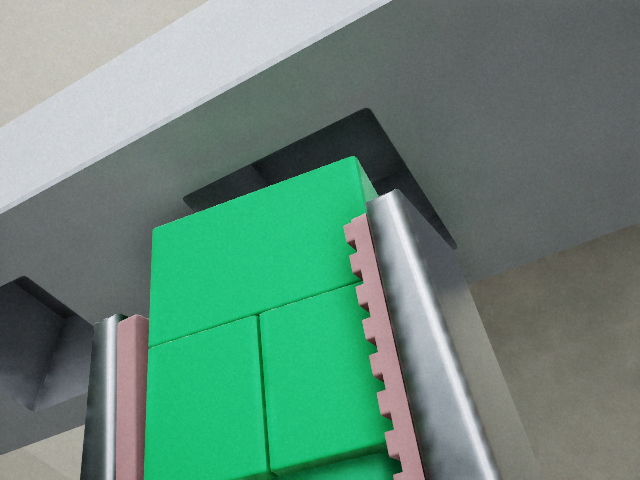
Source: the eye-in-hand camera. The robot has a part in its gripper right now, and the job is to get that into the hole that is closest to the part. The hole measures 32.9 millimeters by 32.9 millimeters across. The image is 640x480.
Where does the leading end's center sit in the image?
(295, 249)
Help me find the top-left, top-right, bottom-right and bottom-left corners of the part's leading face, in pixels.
(150, 228), (355, 153), (418, 266), (251, 318)
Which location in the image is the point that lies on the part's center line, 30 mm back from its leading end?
(316, 435)
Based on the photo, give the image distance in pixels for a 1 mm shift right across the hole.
6.2
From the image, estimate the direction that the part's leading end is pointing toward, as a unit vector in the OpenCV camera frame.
[-0.11, -0.81, 0.58]
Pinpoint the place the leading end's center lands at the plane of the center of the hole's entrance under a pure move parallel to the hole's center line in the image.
(295, 227)
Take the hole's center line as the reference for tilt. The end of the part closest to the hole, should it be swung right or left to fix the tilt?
It should be swung right.
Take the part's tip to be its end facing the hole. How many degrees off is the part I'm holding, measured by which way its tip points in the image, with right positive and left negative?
-6°
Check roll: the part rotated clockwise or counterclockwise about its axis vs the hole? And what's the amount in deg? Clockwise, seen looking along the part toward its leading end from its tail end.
Clockwise, 7°
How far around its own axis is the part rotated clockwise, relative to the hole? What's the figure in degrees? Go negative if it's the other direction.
+7
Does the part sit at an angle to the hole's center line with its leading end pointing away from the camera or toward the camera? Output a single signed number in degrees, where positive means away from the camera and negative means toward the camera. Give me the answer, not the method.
-10
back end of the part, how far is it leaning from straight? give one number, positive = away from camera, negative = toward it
+10°
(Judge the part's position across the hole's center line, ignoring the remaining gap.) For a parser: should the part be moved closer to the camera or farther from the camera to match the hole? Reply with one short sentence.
It should be moved closer to the camera.
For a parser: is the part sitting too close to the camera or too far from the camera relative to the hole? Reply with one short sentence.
It is too far from the camera.
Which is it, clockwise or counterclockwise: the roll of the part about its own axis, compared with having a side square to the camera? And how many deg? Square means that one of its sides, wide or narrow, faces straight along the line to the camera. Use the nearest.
Counterclockwise, 21°
